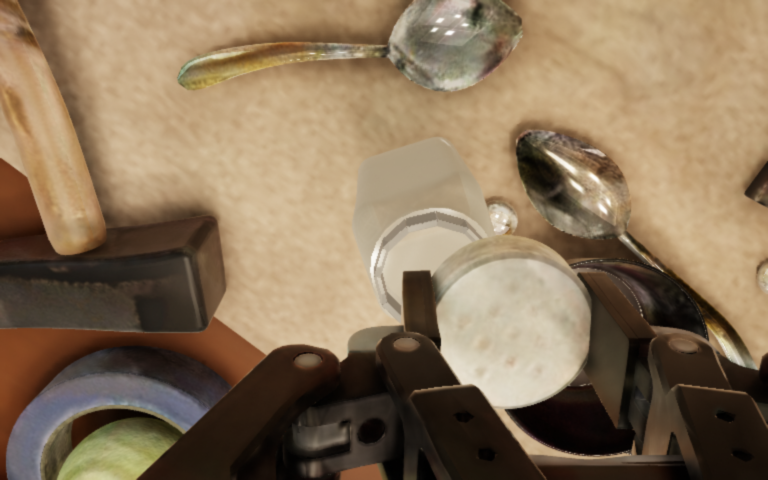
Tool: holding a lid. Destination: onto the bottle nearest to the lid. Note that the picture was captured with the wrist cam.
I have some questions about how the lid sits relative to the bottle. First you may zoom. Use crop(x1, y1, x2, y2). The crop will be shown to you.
crop(330, 0, 720, 390)
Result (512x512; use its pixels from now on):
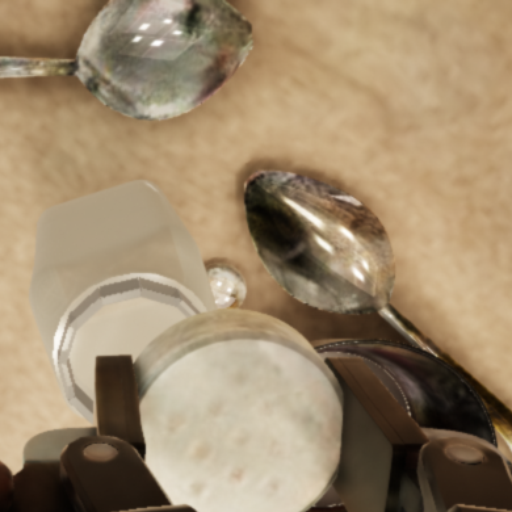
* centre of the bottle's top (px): (137, 365)
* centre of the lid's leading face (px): (223, 405)
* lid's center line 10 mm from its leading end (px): (232, 426)
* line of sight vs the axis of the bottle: 21.2°
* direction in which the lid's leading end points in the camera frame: [-0.01, -0.30, 0.95]
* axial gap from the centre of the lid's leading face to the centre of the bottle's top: 23.2 mm
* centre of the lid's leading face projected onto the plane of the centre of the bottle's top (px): (206, 363)
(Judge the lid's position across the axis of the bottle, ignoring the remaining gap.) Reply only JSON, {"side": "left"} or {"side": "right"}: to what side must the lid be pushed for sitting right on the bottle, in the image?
{"side": "left"}
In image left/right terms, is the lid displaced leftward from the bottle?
No
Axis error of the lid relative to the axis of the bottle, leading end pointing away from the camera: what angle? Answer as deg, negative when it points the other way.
+0.1
